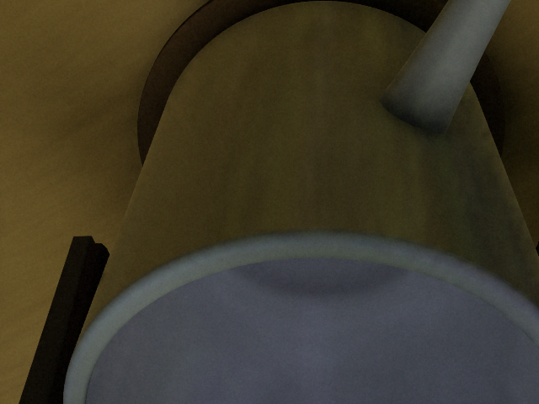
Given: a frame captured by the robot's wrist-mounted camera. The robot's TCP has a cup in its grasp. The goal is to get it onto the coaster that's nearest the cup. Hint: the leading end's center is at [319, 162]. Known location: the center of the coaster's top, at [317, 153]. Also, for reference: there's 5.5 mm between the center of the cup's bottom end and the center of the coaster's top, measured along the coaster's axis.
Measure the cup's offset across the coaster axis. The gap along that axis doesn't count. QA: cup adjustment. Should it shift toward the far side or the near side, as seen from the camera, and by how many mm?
Far side, 0.9 mm
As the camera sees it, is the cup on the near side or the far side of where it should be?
the near side
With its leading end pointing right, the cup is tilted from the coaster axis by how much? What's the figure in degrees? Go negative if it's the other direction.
1
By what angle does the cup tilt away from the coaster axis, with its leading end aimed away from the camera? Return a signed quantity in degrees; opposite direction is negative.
6
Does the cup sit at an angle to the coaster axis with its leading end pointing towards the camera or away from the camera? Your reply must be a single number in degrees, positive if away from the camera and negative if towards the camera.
6
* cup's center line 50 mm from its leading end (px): [318, 276]
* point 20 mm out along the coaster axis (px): [318, 196]
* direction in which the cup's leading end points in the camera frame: [0.07, -0.51, 0.85]
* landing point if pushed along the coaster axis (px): [318, 151]
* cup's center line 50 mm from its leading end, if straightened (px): [322, 295]
